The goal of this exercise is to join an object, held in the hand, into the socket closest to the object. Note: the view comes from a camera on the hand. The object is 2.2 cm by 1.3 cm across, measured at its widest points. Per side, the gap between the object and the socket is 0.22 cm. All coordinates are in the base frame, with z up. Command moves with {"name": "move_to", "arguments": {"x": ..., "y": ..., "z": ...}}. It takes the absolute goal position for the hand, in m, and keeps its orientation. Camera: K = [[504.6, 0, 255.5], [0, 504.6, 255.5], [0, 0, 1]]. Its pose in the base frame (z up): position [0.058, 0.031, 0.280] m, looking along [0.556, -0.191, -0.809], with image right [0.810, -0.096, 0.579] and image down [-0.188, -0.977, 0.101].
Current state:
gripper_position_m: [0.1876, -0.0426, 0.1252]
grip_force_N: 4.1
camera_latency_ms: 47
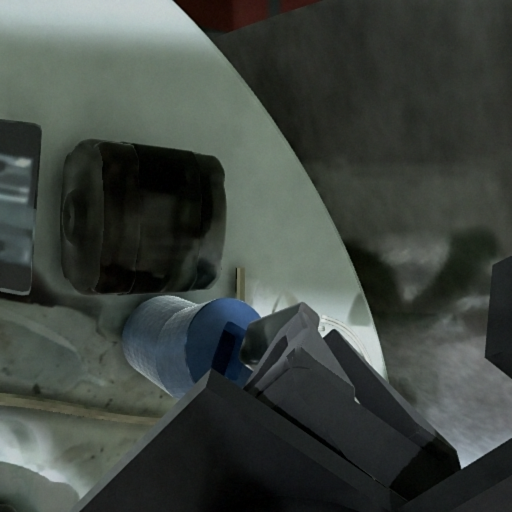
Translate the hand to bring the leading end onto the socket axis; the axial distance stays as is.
{"name": "move_to", "arguments": {"x": 0.1874, "y": -0.0428, "z": 0.1253}}
